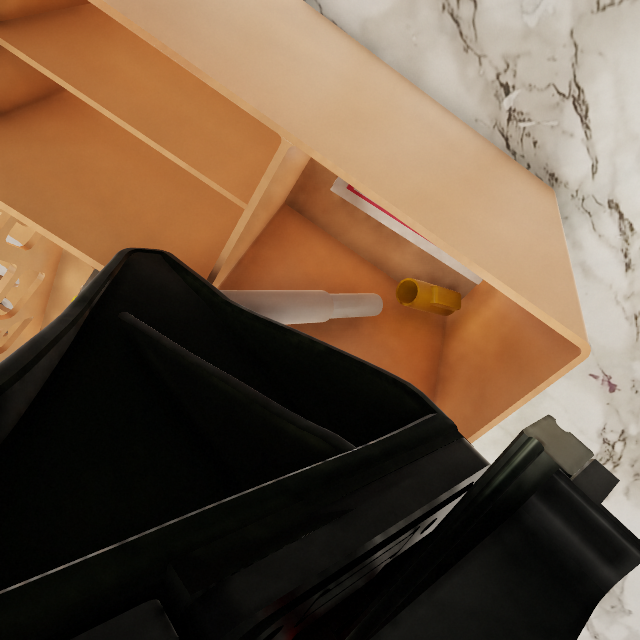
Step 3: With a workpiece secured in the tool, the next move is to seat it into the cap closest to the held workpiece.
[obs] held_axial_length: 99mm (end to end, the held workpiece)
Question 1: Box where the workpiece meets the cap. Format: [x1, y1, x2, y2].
[330, 250, 460, 380]
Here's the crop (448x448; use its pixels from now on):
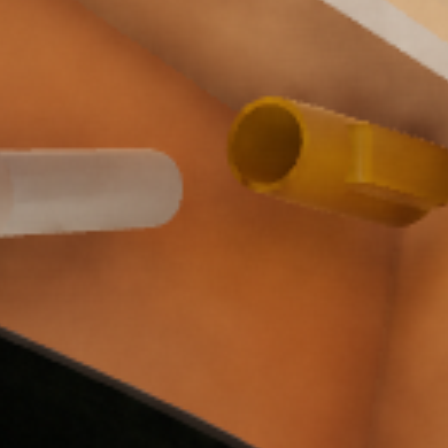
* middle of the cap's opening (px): x=266, y=144
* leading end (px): x=151, y=188
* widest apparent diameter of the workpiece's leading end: 78 px
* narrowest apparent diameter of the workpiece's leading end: 62 px
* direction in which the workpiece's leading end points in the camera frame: [0.68, -0.04, 0.74]
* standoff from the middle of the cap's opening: 12.5 mm
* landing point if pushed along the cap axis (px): x=221, y=204

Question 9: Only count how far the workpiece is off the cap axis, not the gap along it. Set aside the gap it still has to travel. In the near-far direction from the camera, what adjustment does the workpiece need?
Move it nearer the camera.

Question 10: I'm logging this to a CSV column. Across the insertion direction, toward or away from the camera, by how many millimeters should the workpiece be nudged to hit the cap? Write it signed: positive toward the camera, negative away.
3.4

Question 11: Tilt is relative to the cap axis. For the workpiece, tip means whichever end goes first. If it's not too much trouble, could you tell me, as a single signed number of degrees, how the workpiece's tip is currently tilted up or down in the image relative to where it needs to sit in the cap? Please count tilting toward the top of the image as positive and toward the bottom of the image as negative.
+9°

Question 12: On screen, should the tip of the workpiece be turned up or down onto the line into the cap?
down
